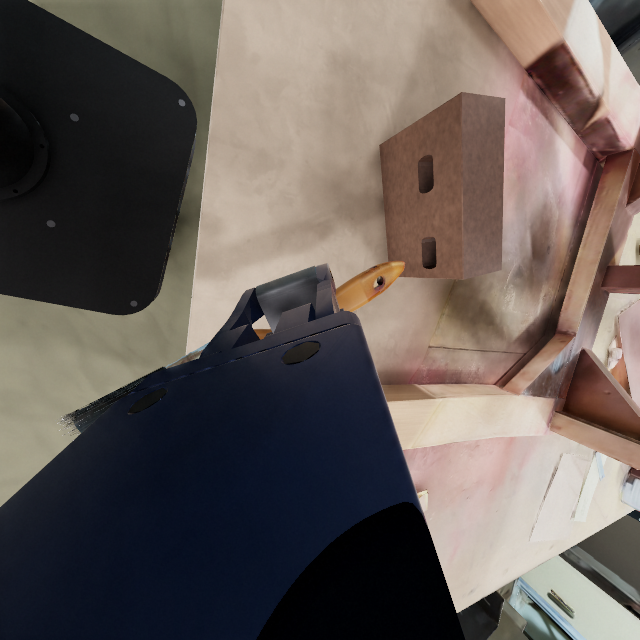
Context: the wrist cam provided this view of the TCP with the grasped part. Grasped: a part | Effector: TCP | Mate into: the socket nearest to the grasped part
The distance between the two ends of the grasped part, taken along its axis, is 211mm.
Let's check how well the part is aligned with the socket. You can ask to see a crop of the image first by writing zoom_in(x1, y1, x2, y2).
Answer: zoom_in(300, 190, 470, 360)
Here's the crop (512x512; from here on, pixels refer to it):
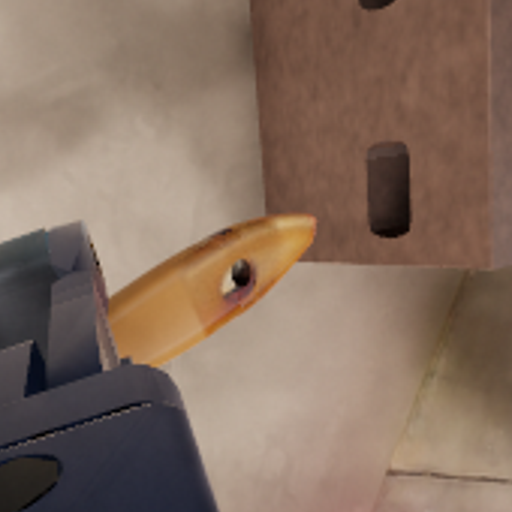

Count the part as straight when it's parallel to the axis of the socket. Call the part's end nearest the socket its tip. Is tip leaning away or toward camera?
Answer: away
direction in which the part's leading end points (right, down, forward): [0.76, -0.48, 0.44]
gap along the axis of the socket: 25.9 mm

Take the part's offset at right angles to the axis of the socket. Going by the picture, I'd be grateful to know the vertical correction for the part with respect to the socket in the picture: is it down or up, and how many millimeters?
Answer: Up, 4.0 mm

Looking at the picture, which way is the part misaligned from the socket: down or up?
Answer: Down
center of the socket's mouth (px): [388, 190]

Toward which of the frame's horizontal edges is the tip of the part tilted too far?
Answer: Toward the top edge

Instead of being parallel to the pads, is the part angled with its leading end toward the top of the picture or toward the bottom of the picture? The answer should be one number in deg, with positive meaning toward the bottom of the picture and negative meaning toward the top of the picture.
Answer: -1
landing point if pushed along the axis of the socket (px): [388, 205]
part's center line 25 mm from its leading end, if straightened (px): [231, 235]

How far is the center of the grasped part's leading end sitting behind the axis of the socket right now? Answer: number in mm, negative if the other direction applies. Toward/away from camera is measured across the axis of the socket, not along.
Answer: 0.5
